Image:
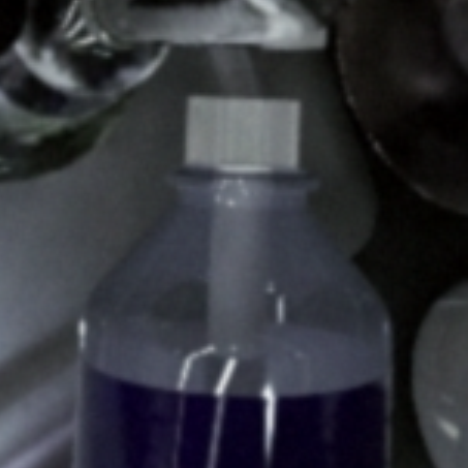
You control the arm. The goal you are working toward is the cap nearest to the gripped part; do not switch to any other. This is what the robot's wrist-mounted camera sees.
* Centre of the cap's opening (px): x=247, y=45
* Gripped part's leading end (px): x=245, y=98
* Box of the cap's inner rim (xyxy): [183, 41, 311, 48]
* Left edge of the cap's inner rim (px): x=182, y=42
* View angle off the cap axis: 88.2 degrees
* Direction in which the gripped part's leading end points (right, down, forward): [0.04, -0.99, 0.12]
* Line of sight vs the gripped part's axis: 89.8 degrees
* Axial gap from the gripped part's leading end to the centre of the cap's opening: 8.4 mm
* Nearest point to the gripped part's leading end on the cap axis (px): x=245, y=99
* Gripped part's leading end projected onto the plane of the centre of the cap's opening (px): x=248, y=46
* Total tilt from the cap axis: 1.4 degrees
